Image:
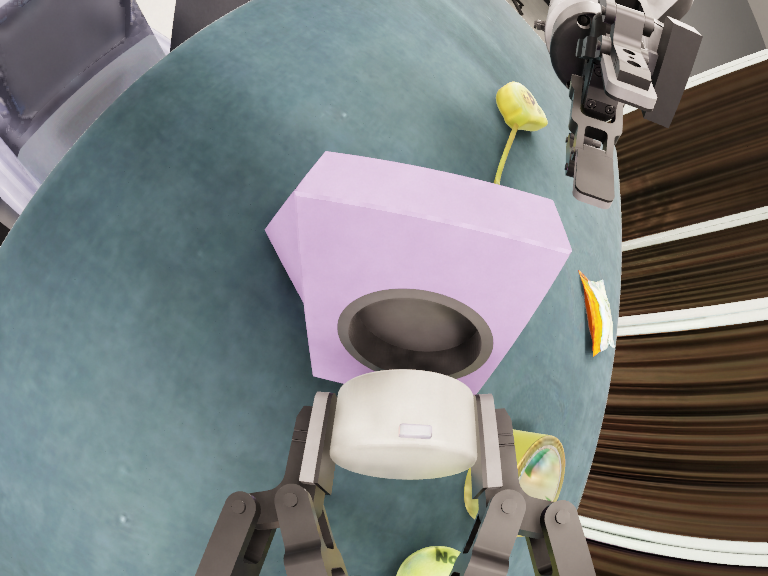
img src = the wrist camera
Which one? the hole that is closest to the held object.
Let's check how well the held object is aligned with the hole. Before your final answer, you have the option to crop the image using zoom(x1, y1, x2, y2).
zoom(240, 270, 510, 540)
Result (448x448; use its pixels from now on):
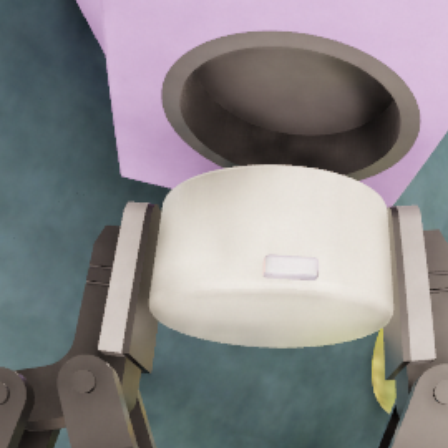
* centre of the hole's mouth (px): (288, 122)
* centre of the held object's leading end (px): (274, 219)
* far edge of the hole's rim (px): (280, 176)
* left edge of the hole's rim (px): (179, 105)
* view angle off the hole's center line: 55°
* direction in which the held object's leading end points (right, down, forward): [0.06, -0.72, 0.69]
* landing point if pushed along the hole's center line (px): (289, 131)

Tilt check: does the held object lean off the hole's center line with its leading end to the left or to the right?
left

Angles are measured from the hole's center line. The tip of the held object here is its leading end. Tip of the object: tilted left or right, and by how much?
Left by 7°

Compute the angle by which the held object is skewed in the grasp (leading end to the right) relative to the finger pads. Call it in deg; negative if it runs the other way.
0

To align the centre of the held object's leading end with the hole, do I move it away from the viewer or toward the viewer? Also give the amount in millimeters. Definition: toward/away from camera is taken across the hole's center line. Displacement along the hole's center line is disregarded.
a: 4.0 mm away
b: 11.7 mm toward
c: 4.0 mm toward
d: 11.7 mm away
c

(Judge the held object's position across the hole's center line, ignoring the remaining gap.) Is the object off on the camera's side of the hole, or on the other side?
the other side

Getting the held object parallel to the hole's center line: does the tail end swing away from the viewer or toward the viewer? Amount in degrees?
0°
